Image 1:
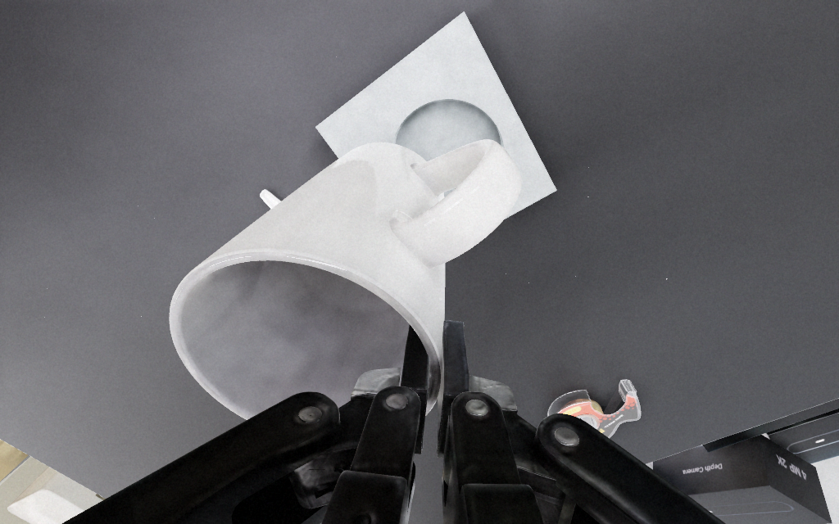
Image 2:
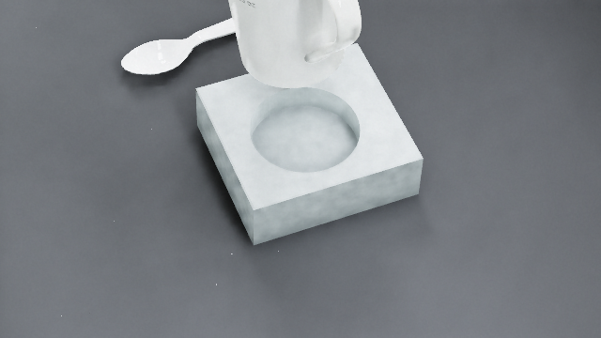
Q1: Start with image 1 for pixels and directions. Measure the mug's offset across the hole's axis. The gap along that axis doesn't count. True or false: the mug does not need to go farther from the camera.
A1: True
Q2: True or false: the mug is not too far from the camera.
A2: False
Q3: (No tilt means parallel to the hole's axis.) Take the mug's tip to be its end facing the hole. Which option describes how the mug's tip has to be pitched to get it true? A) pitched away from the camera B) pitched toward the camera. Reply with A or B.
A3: A
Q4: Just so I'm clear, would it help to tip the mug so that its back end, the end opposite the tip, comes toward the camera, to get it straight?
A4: Yes
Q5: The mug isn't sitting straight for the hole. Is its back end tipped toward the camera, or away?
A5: Away
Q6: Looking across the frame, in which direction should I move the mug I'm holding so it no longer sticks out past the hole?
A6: To the right.
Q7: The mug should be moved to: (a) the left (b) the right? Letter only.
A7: b
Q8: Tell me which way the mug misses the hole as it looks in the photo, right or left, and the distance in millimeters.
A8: Left, 29 millimeters
